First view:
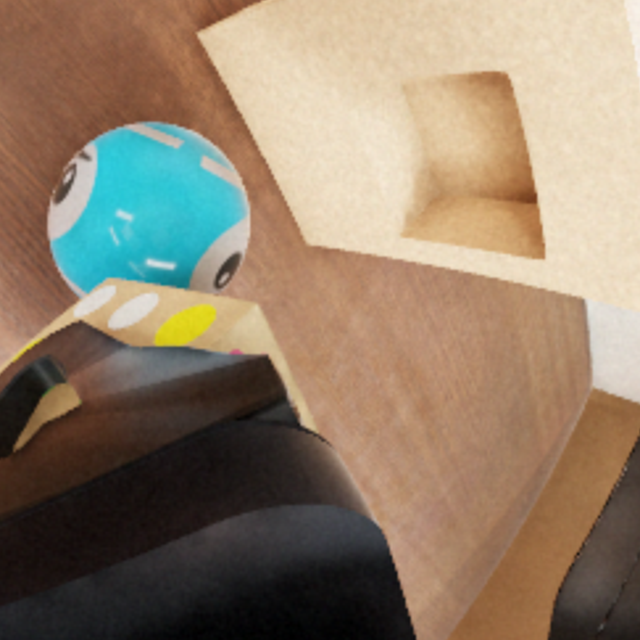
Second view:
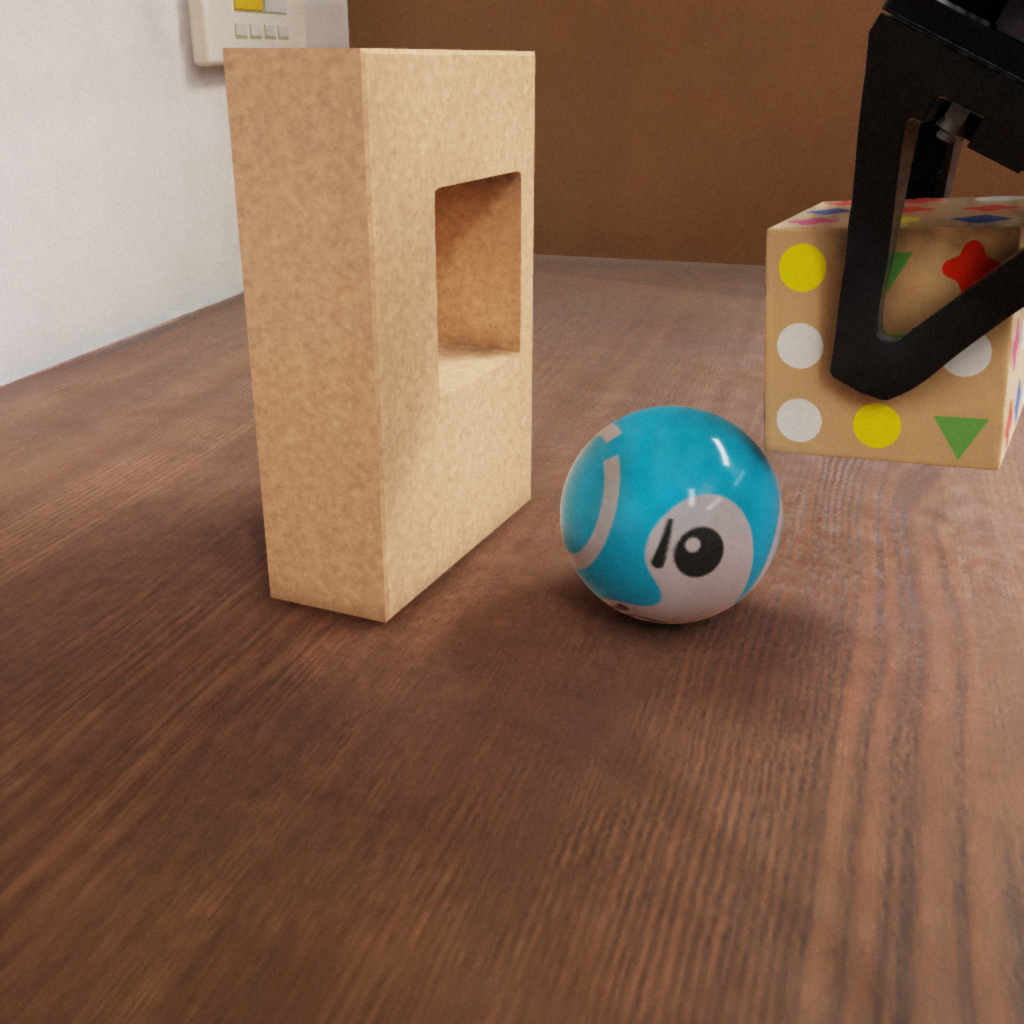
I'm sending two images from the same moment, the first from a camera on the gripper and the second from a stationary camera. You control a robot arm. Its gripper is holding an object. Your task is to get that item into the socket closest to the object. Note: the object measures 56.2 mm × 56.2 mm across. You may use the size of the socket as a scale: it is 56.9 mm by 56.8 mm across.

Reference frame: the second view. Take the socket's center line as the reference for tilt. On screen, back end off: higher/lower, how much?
Higher, 4°

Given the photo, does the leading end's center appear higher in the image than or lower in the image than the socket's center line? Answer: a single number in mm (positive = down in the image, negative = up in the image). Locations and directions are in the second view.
4

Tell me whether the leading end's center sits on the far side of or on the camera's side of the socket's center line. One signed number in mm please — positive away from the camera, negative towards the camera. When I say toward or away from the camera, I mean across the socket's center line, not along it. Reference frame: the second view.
4

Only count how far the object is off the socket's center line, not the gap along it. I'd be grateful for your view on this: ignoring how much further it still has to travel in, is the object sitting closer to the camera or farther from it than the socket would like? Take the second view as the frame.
farther

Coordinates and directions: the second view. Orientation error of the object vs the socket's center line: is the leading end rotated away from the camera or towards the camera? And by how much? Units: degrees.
5 degrees away

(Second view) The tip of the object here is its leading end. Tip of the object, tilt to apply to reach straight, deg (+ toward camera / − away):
5°
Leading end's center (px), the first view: [227, 384]
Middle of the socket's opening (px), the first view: [444, 168]
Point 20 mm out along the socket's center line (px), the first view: [410, 202]
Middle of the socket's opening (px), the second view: [481, 280]
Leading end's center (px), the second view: [791, 321]
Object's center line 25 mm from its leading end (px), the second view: [889, 323]
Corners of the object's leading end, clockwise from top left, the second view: [761, 228], [819, 201], [816, 395], [761, 452]
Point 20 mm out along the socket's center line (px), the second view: [545, 285]
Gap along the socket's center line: 89 mm
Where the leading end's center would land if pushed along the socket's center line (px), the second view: [486, 293]
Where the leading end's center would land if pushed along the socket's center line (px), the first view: [435, 176]

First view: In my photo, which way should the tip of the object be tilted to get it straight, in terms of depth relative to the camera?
Toward the camera
